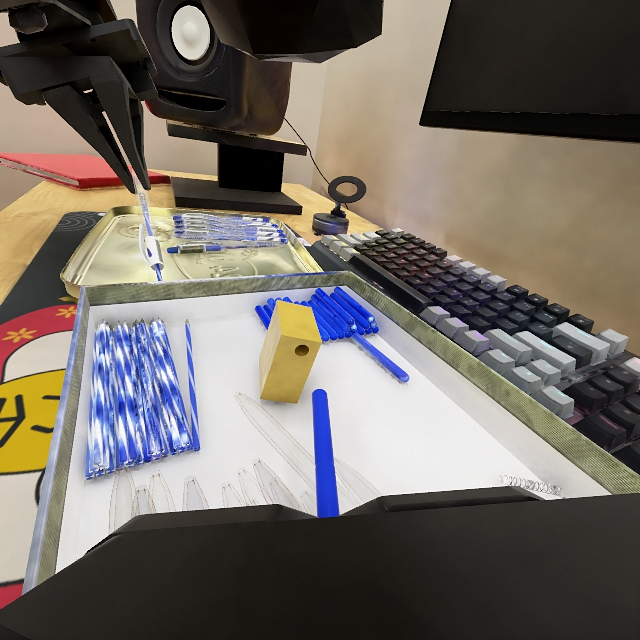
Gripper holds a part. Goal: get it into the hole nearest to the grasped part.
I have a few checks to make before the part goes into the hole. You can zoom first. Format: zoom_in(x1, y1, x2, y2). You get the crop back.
zoom_in(230, 320, 370, 460)
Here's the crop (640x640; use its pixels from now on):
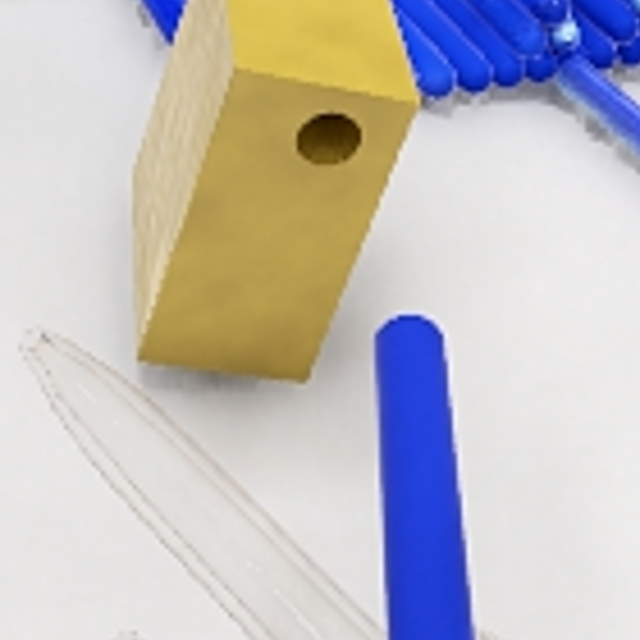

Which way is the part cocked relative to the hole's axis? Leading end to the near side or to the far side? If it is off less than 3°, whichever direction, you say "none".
none

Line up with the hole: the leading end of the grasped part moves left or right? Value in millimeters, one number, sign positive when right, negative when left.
-3

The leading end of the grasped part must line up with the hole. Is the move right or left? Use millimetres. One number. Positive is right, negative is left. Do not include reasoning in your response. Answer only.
-3

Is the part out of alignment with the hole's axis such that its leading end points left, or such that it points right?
Right

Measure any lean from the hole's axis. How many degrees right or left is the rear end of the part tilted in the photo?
7° left.

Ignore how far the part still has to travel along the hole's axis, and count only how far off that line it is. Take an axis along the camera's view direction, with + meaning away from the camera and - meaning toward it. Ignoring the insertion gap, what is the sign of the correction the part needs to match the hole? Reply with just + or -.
+
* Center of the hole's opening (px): (328, 139)
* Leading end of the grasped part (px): (408, 338)
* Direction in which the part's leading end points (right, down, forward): [-0.05, -0.51, 0.86]
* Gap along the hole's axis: 35 mm
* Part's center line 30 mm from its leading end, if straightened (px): (476, 619)
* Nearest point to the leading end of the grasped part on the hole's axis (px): (375, 360)
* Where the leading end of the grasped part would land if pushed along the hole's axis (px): (356, 120)
